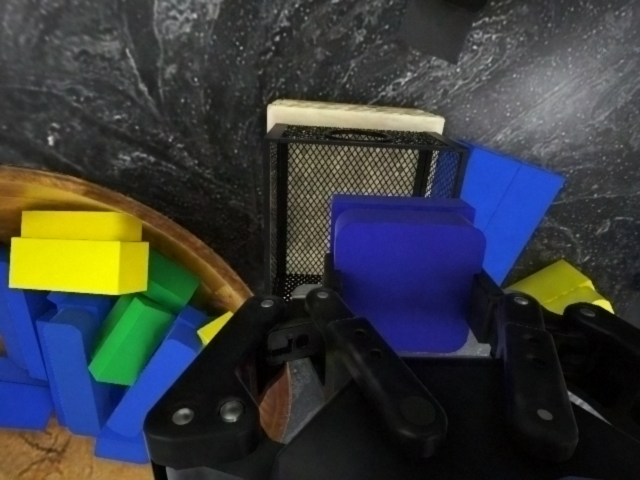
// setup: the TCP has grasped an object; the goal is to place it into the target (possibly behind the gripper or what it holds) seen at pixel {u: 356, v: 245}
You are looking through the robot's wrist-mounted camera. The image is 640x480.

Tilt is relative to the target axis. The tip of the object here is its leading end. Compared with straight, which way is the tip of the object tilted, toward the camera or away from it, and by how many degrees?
Away from the camera, 5°
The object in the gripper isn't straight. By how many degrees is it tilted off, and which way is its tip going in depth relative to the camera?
5°, tip away from the camera
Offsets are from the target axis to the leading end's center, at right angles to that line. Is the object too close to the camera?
No.
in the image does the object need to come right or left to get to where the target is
left
